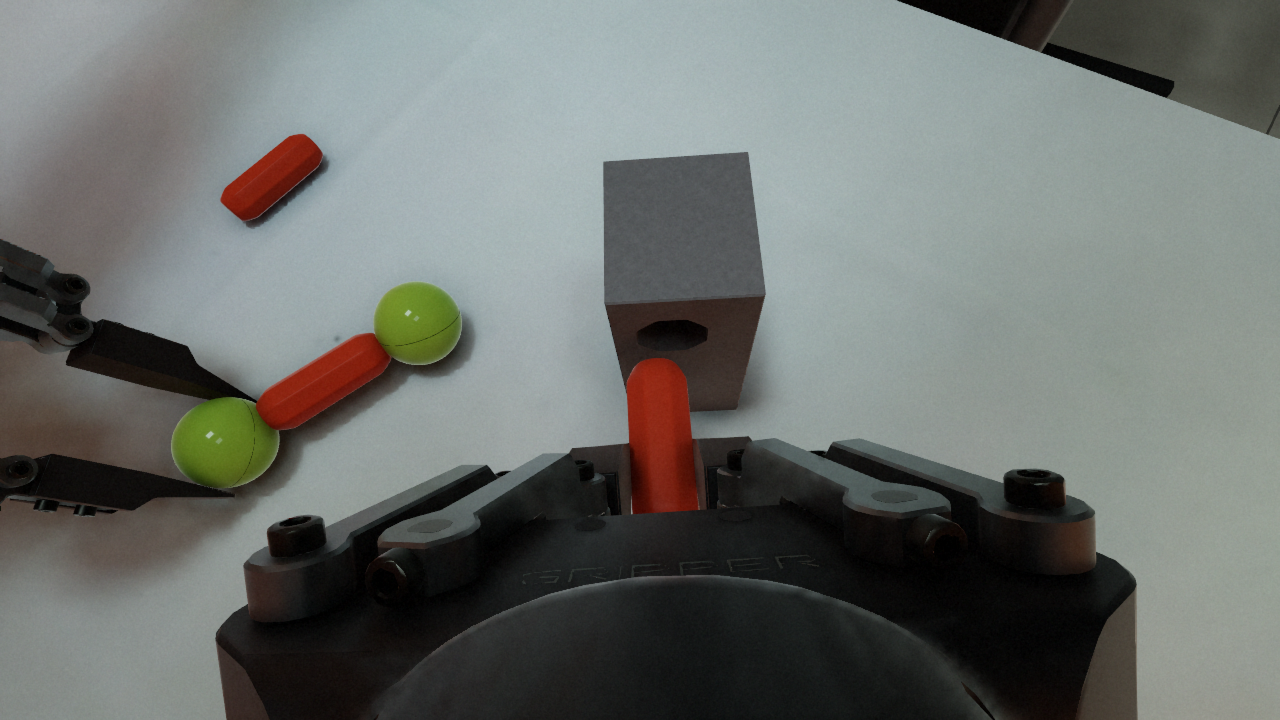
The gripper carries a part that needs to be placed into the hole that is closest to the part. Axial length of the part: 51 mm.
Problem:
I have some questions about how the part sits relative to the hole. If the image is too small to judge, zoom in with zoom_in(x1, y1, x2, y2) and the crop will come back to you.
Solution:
zoom_in(500, 240, 780, 520)
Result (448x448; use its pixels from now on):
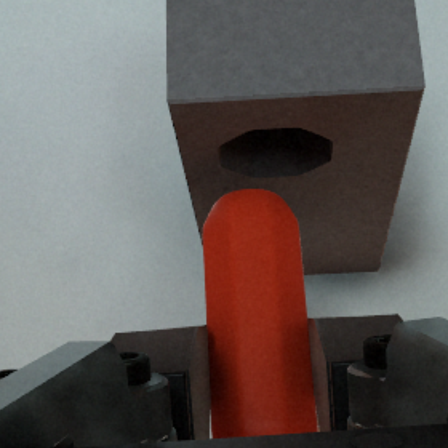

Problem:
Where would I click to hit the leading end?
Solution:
[248, 202]

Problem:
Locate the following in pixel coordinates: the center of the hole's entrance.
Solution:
[275, 154]

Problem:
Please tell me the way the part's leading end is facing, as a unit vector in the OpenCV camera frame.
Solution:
[-0.05, -0.89, 0.45]

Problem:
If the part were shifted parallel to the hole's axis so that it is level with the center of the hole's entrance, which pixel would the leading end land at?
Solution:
[247, 163]

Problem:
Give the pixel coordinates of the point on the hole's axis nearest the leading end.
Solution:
[277, 193]

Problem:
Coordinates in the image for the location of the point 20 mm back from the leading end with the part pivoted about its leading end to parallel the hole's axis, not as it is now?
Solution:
[253, 305]

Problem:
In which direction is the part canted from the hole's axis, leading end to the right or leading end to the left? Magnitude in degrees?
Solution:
1° left

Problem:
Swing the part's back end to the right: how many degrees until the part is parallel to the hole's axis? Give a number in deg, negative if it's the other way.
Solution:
-1

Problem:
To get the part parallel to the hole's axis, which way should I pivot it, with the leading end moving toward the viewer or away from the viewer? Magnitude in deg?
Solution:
4° toward

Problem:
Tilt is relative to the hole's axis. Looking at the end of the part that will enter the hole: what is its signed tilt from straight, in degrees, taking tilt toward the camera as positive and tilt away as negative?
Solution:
-4°

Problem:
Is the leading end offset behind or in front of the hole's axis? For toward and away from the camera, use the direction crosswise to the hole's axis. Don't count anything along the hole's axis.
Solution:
behind

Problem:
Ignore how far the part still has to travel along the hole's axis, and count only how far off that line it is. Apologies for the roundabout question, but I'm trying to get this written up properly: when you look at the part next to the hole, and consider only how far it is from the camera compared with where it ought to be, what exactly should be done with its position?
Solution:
Move it closer to the camera

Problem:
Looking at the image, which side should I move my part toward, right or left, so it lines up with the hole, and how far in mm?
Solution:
Right, 5.4 mm

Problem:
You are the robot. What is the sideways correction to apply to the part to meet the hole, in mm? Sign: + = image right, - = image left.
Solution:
+5.4 mm
